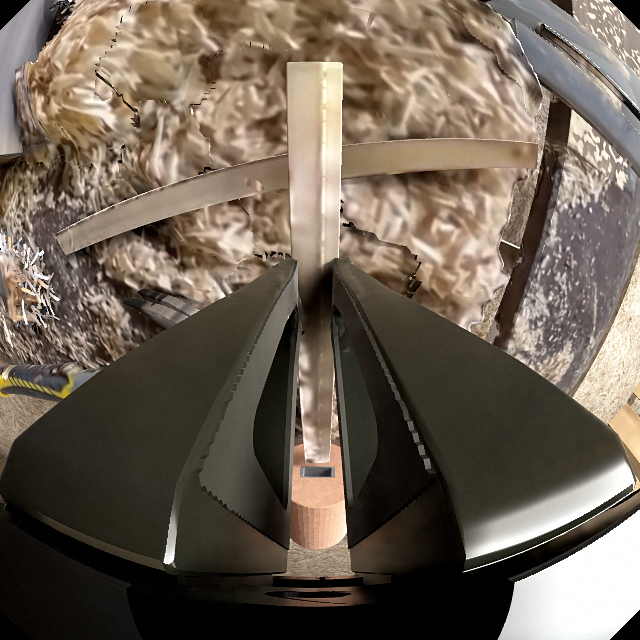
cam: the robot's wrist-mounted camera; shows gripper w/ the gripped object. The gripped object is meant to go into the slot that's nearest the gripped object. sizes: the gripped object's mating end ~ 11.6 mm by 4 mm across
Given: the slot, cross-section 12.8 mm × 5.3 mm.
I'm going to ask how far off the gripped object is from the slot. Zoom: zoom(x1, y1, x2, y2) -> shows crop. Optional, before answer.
zoom(280, 400, 390, 510)
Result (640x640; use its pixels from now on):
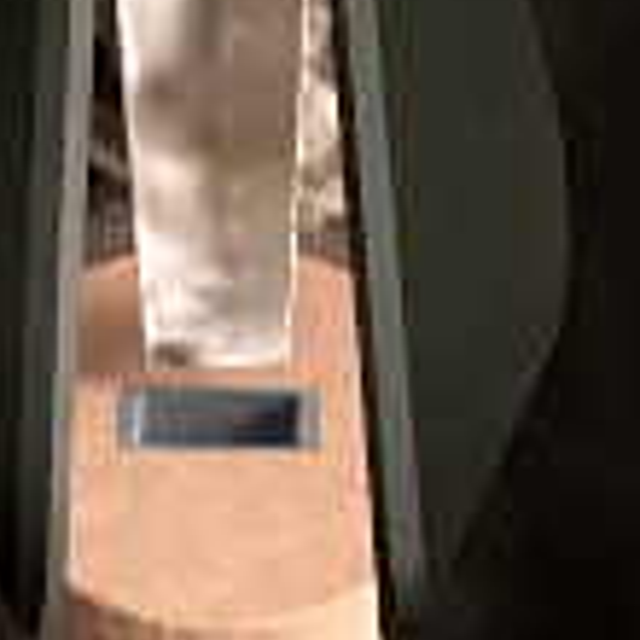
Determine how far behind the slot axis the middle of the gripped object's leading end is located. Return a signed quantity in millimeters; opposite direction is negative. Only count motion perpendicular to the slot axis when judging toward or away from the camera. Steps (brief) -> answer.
Leading end at [216, 350], slot at [218, 418]
Gap along the axis ≈ 7.0 mm
Pushed straight in, it lands at [215, 401]
Its miss has a component of 17.2 px away from the viewer
Scale that way ≈ 10.17 px/mm
Offset = 17.2 / 10.17 = 1.7 mm
Answer: 1.7
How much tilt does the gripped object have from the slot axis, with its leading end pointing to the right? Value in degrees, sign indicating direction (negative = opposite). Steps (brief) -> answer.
Leading end at [216, 350]
30 mm back along its center line: [211, 72]
If it were straight, that would be at [221, 74]
The difference has a component of 9.2 px to the left
At about 15.65 px/mm, that's 9.2 / 15.65 = 0.6 mm
Its back end leans asin(0.6 / 30) = 1° that way, so its leading end points to the right
Answer: 1
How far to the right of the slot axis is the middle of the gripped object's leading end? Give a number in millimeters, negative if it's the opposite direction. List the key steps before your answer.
Leading end at [216, 350], slot at [218, 418]
Gap along the axis ≈ 7.0 mm
Pushed straight in, it lands at [215, 401]
Its miss has a component of 2.9 px to the left
Scale that way ≈ 12.89 px/mm
Offset = 2.9 / 12.89 = 0.2 mm
Answer: -0.2
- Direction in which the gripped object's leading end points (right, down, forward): [0.00, 0.90, 0.44]
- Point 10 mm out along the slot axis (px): [219, 344]
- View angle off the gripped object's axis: 37°
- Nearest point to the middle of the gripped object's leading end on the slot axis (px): [219, 368]
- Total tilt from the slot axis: 1°
